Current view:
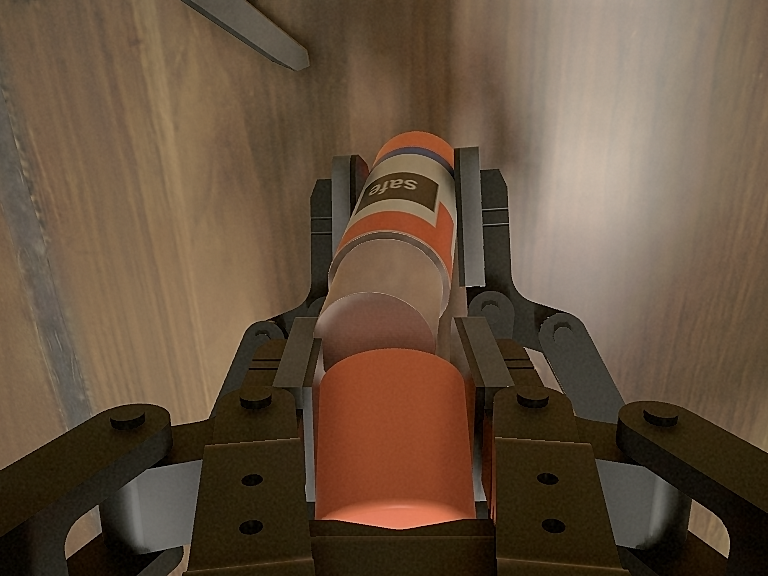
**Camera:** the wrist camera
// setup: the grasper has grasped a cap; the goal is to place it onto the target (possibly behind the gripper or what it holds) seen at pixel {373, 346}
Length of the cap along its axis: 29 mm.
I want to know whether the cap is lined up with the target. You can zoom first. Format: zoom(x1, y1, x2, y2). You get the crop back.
zoom(230, 240, 560, 570)
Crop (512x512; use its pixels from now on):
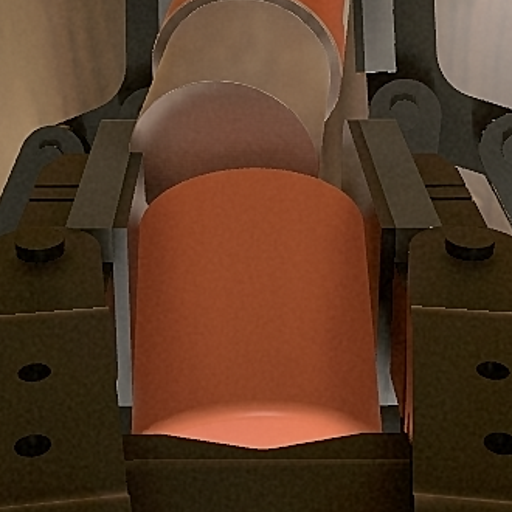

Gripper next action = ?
Swing the cap's tail end 11° left and 21° toward the camera, pivoting on its leading end. Move the cap 5.2 mm left and 4.1 mm toward the camera. Then slide it straight on.

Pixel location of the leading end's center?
(251, 231)

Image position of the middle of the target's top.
(222, 165)

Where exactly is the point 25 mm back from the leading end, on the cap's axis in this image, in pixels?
(256, 432)

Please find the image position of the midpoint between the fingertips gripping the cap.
(248, 204)

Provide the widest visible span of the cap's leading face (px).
223 px

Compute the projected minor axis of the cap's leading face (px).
118 px

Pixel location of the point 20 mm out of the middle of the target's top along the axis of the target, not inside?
(197, 265)

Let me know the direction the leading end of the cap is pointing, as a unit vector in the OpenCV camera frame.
[-0.01, -0.77, 0.63]

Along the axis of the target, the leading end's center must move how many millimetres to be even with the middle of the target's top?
6.5 mm
